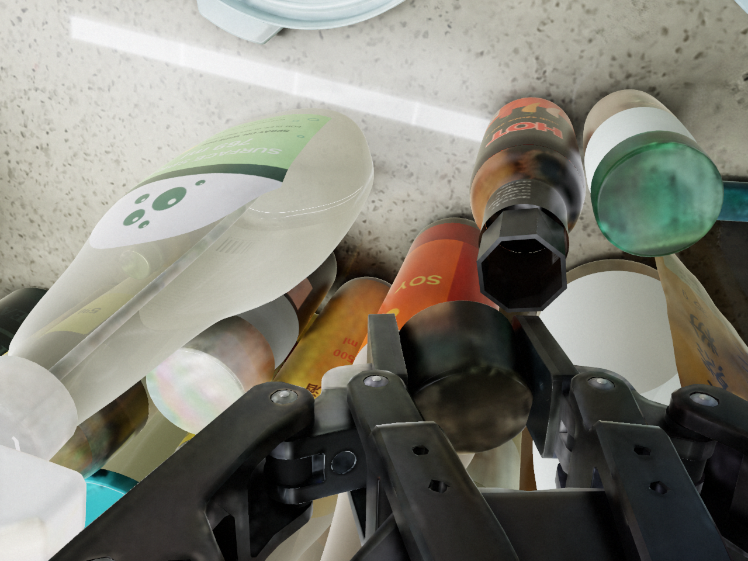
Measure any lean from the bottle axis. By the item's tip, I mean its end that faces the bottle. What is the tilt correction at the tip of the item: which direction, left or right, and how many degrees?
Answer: Right, 15.8°

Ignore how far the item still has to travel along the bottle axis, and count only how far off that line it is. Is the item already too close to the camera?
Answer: No

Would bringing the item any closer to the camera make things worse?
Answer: No

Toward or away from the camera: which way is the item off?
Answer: Away from the camera

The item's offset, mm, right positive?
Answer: -16 mm

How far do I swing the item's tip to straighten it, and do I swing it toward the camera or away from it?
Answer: 9.9°, away from the camera
